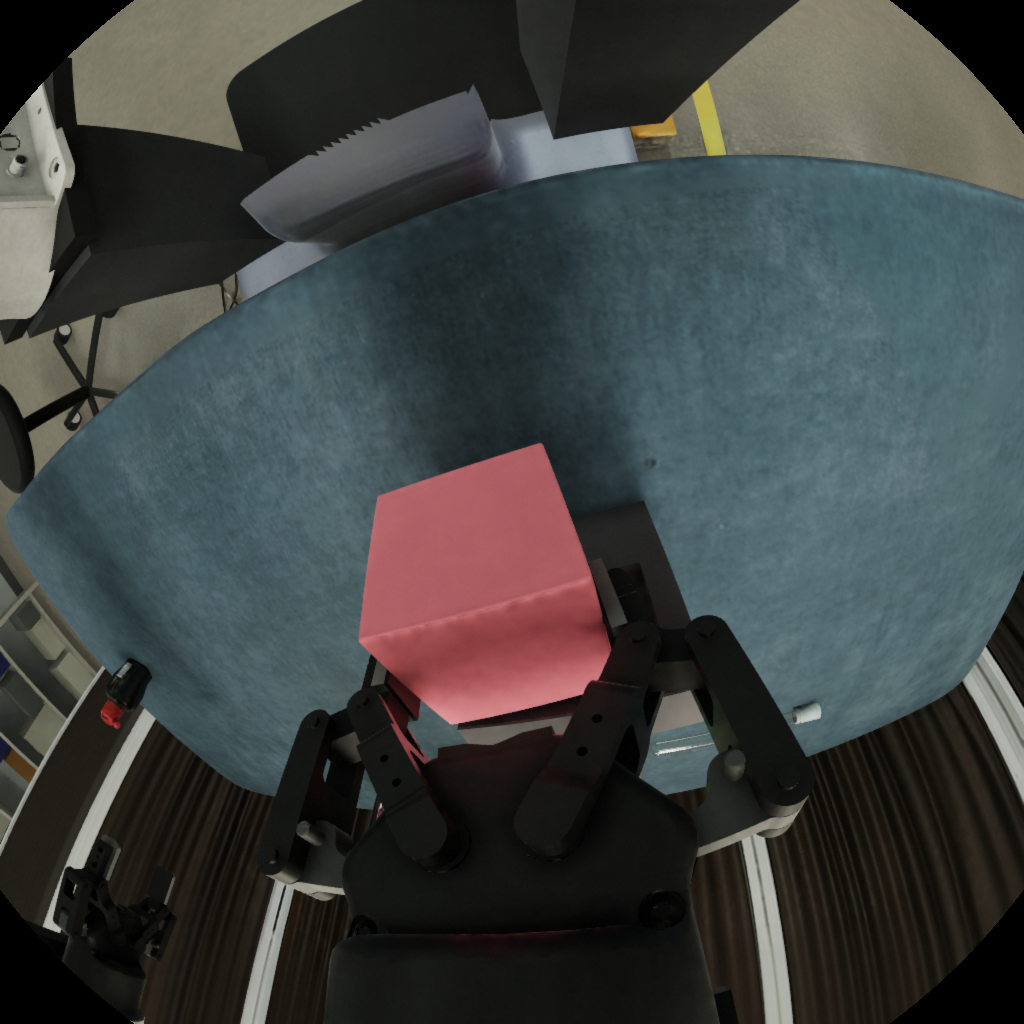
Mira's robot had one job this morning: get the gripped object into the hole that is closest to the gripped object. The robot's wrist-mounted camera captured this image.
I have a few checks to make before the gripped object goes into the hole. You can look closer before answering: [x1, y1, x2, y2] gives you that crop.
[310, 440, 760, 890]
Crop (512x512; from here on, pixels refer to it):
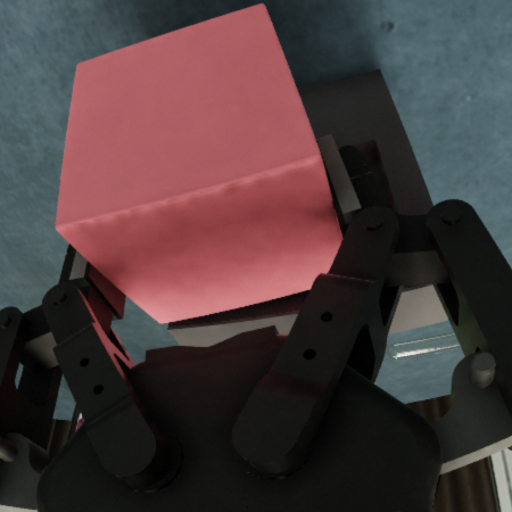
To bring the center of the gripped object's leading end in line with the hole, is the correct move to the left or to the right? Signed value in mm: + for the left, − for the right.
-26.6
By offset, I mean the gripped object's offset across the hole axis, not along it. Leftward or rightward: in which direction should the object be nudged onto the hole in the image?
Rightward
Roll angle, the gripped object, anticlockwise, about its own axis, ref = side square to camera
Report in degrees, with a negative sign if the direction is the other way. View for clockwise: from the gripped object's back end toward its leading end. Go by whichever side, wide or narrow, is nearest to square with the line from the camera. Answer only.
-16
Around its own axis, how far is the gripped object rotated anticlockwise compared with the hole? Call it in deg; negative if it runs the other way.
+6
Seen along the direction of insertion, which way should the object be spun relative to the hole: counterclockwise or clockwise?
It should be spun clockwise.
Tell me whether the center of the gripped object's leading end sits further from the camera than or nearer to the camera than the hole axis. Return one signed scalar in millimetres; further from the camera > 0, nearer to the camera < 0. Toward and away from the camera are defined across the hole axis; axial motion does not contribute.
-3.5
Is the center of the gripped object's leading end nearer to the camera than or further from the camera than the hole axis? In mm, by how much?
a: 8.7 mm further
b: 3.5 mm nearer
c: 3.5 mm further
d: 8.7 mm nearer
b
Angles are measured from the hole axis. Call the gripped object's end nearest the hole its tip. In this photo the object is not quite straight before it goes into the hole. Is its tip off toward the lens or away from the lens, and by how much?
Away from the lens, 11°
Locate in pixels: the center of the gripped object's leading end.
[239, 225]
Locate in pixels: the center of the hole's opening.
[305, 210]
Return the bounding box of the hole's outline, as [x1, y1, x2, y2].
[217, 138, 410, 295]
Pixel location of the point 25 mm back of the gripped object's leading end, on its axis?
[220, 190]
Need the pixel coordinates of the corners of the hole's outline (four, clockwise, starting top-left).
[226, 172], [375, 138], [410, 259], [217, 295]
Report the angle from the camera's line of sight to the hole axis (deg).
44
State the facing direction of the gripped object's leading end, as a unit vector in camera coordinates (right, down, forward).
[0.28, 0.71, 0.65]
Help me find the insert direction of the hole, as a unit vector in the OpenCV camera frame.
[0.30, 0.82, 0.49]
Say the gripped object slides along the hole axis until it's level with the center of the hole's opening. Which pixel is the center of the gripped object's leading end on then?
[246, 240]
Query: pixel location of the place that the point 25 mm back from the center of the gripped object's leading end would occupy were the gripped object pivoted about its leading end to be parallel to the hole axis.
[218, 180]
